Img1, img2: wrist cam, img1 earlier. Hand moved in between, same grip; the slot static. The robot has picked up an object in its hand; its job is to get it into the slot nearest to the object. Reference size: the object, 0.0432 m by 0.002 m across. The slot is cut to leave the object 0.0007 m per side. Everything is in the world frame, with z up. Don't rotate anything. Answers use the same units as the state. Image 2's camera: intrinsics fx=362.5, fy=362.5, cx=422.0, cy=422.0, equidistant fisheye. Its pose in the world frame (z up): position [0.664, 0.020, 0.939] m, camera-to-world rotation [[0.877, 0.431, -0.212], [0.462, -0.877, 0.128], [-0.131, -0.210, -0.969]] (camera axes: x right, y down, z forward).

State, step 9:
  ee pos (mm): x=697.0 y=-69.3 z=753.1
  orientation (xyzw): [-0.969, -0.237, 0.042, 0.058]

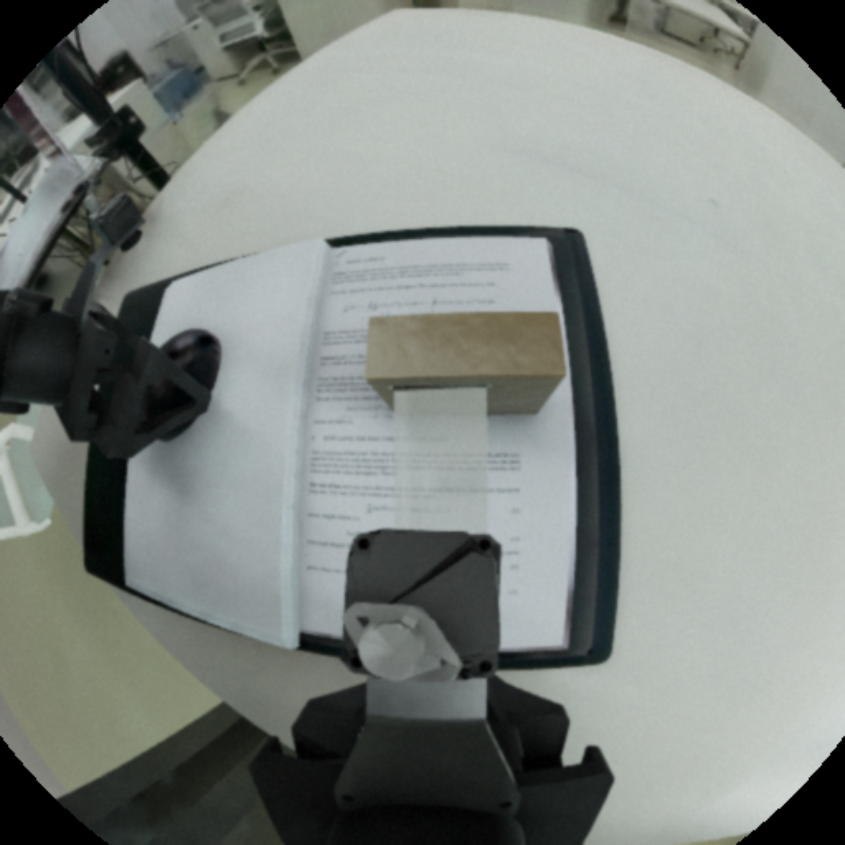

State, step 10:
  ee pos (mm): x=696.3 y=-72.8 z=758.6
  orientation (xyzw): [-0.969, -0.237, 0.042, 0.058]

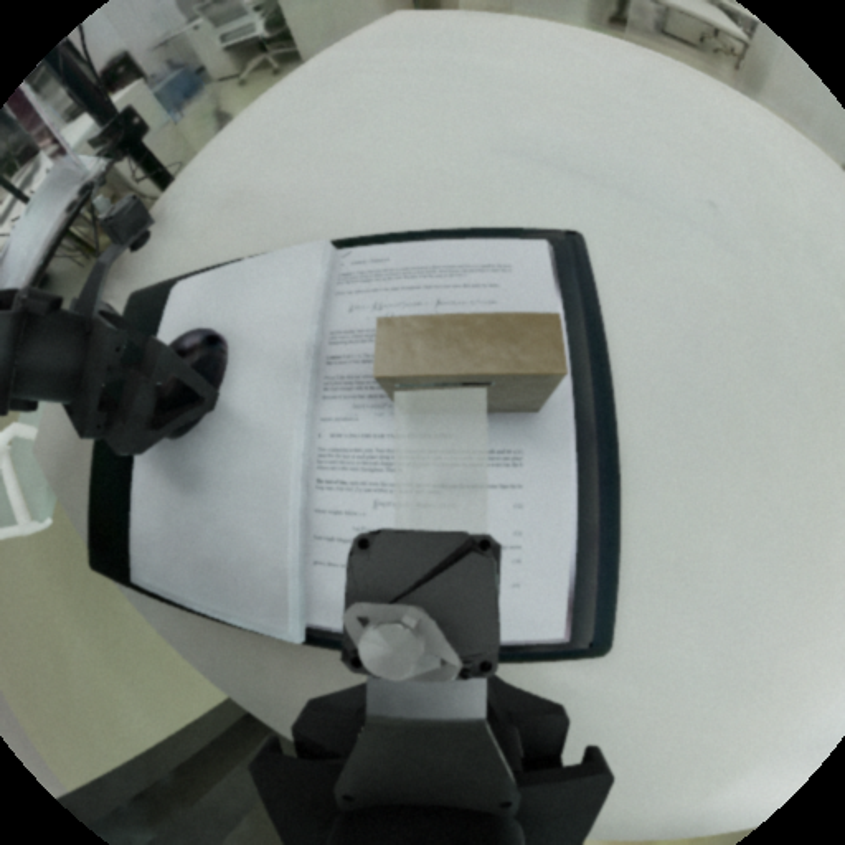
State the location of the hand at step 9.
x=697.0 y=-69.3 z=753.1
